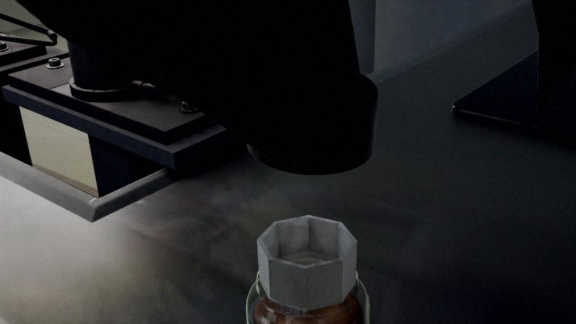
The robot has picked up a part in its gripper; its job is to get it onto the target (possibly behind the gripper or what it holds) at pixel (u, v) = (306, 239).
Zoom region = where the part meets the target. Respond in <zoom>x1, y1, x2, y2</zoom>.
<zoom>170, 54, 440, 324</zoom>
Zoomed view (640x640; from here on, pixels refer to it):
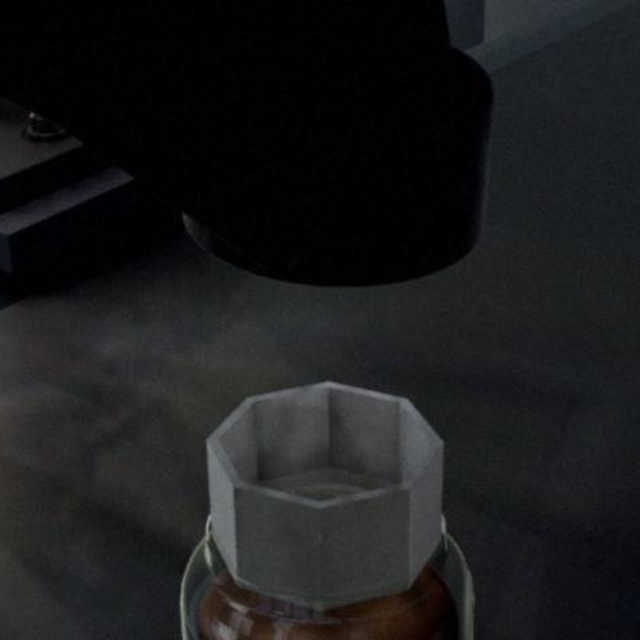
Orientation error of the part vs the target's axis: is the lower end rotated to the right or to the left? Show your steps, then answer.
Lower end at (332, 217)
10 mm back along its center line: (336, 142)
If it were straight, that would be at (331, 141)
The difference has a component of 5.0 px to the right
At about 8.35 px/mm, that's 5.0 / 8.35 = 0.6 mm
Its top leans asin(0.6 / 10) = 3° that way, so its lower end points to the left
Answer: Left
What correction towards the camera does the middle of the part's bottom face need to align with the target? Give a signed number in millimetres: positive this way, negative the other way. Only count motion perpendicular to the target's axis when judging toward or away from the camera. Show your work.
Lower end at (332, 217), target at (324, 440)
Gap along the axis ≈ 33.0 mm
Pushed straight on, it lands at (337, 446)
Its miss has a component of 5.8 px nearer to the camera
Scale that way ≈ 4.09 px/mm
Offset = 5.8 / 4.09 = 1.4 mm
Answer: -1.4
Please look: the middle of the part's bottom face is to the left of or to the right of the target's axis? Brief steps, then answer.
Lower end at (332, 217), target at (324, 440)
Gap along the axis ≈ 33.0 mm
Pushed straight on, it lands at (337, 446)
Its miss has a component of 12.3 px to the right
Scale that way ≈ 7.57 px/mm
Offset = 12.3 / 7.57 = 1.6 mm
Answer: Right
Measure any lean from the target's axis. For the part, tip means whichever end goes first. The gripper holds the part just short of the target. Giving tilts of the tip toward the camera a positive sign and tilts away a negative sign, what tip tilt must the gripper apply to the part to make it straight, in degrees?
+2°
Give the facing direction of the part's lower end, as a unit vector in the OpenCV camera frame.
[-0.03, 0.89, 0.46]
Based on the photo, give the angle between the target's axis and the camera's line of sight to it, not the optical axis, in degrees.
58
